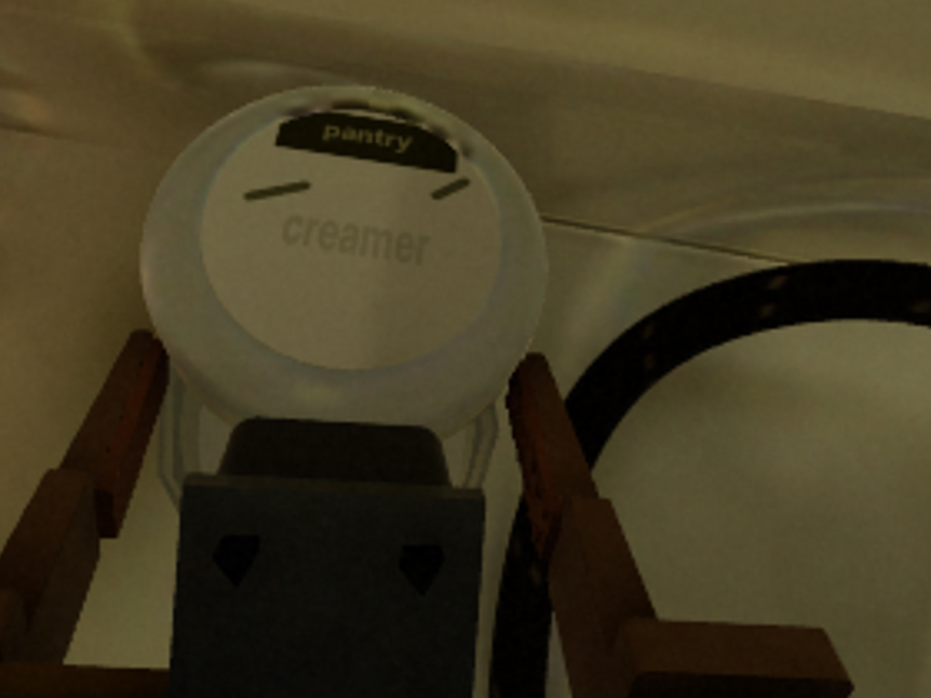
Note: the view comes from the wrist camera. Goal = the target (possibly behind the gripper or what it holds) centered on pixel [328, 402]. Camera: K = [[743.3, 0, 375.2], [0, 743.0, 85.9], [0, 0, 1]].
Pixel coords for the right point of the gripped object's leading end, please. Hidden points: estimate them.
[533, 268]

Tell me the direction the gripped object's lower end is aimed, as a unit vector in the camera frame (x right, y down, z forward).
[-0.07, 0.67, 0.74]

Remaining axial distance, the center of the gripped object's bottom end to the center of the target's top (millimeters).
Hard to tell from nearly end-on: about 2 to 23 mm. A side view would help.

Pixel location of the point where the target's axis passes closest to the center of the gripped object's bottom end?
[329, 389]

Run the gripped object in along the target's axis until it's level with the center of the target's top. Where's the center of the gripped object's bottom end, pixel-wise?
[345, 286]

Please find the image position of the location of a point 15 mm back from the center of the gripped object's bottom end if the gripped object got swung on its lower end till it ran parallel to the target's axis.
[349, 241]

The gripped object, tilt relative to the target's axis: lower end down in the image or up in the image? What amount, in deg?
Down, 11°

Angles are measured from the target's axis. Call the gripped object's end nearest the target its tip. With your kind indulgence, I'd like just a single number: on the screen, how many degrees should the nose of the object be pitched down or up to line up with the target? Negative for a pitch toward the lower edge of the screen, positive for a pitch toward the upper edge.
+11°

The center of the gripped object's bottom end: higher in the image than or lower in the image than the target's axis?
Higher

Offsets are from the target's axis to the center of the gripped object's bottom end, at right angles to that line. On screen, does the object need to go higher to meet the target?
No
